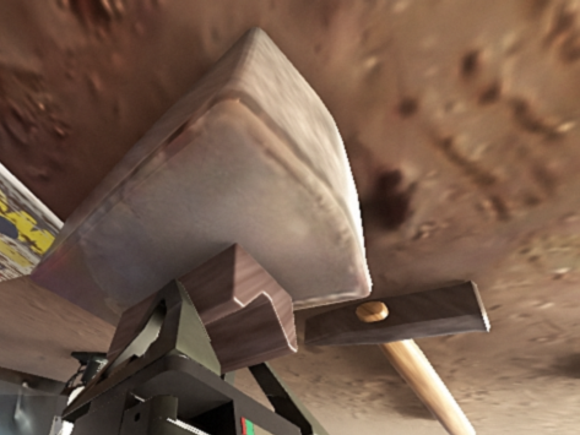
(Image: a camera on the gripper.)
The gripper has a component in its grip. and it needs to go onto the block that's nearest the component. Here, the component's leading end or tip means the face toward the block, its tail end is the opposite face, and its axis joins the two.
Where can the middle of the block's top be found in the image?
[163, 286]
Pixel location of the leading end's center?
[199, 304]
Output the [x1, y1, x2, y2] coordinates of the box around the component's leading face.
[122, 240, 292, 344]
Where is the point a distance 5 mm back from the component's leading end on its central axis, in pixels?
[198, 310]
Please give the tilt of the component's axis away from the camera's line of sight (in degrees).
51 deg
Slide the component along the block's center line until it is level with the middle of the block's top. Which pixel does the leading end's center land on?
[203, 289]
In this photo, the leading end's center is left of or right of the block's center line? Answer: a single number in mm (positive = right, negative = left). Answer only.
26
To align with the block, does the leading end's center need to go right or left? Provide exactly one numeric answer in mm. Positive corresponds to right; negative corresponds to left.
-26
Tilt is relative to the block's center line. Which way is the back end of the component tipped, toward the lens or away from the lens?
Toward the lens
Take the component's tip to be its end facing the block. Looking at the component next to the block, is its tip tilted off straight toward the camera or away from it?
Its tip is tilted off away from the camera.
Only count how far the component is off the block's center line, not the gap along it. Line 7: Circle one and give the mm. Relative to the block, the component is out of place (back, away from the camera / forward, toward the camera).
Forward, toward the camera, 13 mm
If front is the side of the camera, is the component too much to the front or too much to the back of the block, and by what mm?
Too much to the front, 13 mm.
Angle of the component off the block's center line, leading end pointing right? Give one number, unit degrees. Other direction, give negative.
-5
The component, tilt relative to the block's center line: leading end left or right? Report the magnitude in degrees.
left, 5 deg
